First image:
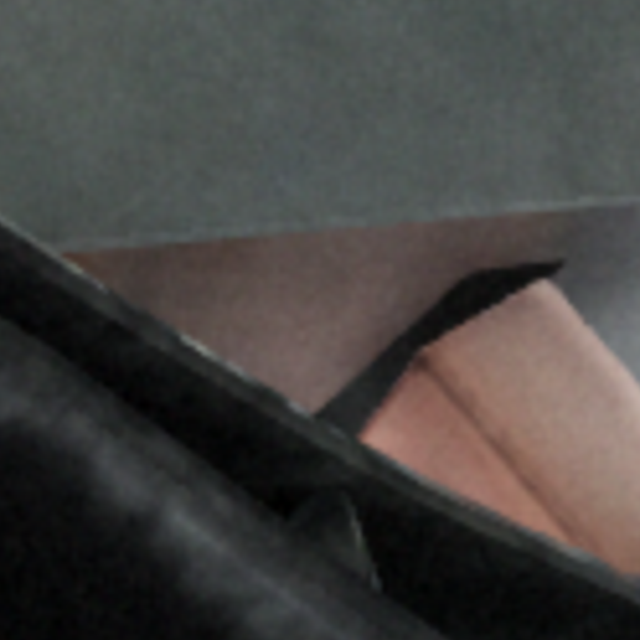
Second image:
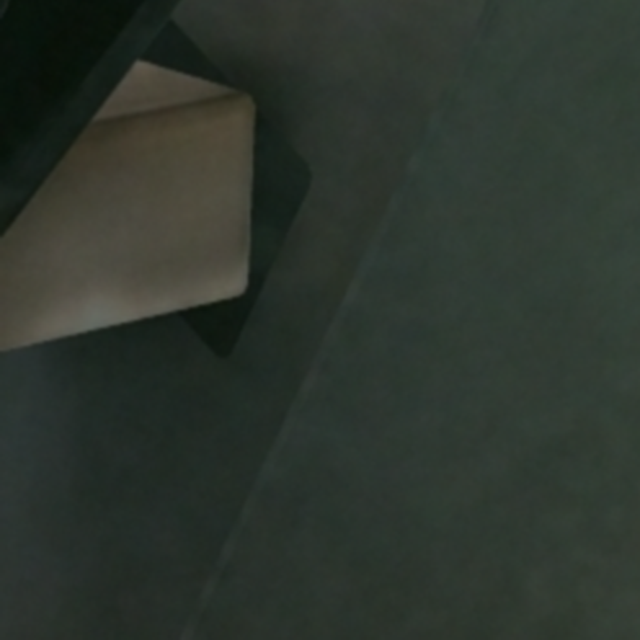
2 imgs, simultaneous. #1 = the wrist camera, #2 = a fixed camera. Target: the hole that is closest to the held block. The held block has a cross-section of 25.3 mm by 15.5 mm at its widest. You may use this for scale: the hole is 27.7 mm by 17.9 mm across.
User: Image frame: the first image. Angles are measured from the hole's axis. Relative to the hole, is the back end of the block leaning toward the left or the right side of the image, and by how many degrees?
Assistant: Toward the right side, 5 degrees

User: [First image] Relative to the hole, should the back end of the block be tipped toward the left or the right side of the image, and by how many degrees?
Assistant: Toward the left side, 5 degrees

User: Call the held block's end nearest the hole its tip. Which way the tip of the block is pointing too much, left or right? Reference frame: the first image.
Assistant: It points too much to the left.

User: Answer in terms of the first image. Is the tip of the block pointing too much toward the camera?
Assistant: Yes
